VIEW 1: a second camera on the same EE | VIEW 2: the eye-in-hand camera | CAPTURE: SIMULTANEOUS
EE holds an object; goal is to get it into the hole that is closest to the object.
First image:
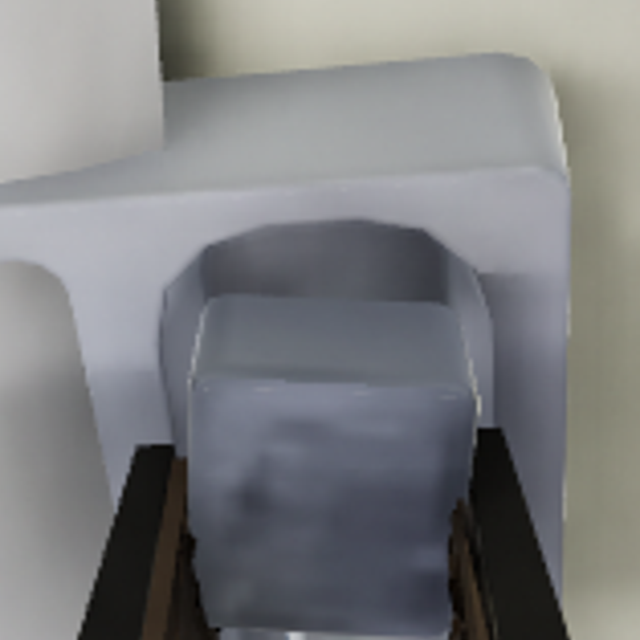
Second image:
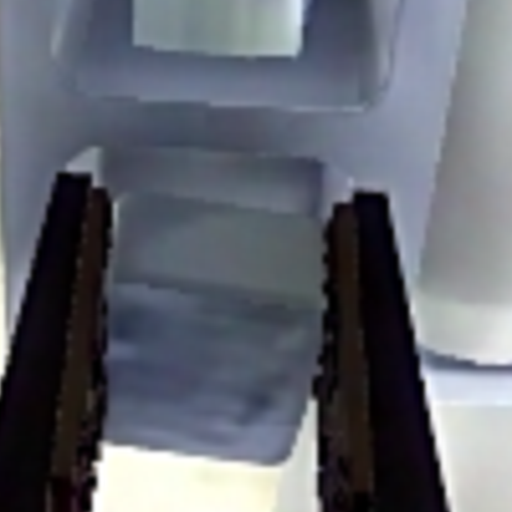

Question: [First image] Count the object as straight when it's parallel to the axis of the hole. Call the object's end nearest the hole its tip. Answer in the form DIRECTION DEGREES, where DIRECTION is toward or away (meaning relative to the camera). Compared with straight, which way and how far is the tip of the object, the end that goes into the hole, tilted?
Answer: away 3
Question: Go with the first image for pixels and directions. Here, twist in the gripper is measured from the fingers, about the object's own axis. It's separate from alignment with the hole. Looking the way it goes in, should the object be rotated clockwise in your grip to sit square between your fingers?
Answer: No
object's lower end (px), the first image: (324,416)
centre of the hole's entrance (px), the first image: (328,391)
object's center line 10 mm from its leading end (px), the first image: (325,472)
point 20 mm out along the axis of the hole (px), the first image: (331,511)
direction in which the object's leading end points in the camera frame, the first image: [0.07, -0.41, 0.91]
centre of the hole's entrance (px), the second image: (205,259)
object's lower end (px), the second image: (208,282)
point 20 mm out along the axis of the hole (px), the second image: (199,369)
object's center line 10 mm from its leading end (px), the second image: (205,339)
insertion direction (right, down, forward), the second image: [-0.04, -0.52, 0.85]
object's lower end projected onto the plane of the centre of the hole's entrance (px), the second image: (209,259)
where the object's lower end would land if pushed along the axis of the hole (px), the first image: (324,392)
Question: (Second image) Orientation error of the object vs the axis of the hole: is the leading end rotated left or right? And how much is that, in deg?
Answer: 0°
